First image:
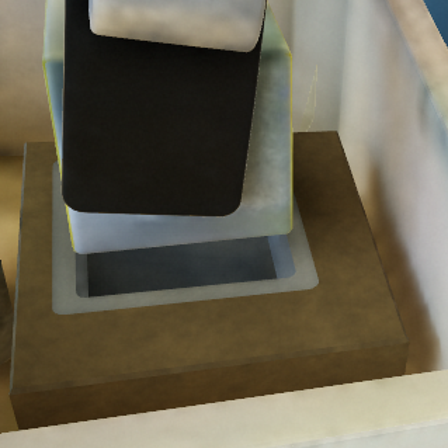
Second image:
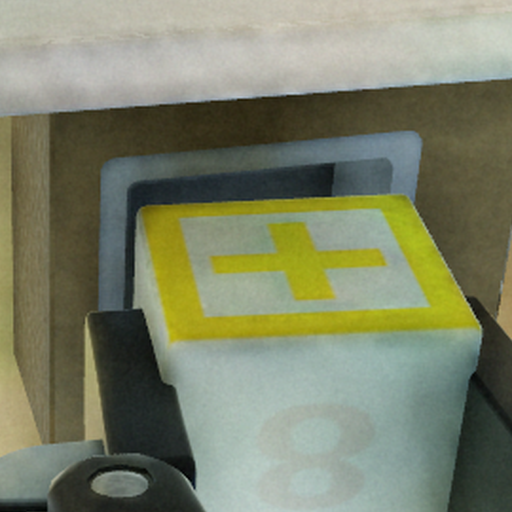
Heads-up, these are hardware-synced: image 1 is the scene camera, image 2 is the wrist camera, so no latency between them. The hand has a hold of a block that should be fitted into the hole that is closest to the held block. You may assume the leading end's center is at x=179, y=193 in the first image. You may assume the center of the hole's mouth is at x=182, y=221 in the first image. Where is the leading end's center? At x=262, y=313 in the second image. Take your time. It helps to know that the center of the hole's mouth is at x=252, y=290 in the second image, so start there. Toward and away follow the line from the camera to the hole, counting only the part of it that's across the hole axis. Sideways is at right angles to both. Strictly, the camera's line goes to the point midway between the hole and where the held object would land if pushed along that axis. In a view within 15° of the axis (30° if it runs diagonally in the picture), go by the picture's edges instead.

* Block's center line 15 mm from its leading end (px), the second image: x=287, y=387
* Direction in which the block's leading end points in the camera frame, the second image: [-0.01, -0.54, 0.84]
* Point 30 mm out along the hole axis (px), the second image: x=340, y=435
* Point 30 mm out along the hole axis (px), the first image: x=169, y=53
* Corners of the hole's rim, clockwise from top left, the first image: x=73, y=169, x=268, y=159, x=297, y=276, x=74, y=298
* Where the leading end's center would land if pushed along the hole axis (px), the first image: x=181, y=219
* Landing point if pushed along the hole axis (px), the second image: x=249, y=290
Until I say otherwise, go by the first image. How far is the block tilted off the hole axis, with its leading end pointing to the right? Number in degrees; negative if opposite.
+1
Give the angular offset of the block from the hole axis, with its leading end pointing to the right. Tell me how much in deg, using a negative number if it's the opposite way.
+1
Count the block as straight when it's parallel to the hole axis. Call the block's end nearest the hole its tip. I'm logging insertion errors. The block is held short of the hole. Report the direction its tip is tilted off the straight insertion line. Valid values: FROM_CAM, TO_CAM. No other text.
TO_CAM
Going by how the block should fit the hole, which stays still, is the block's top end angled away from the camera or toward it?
The top end is angled 7 degrees away from the camera.
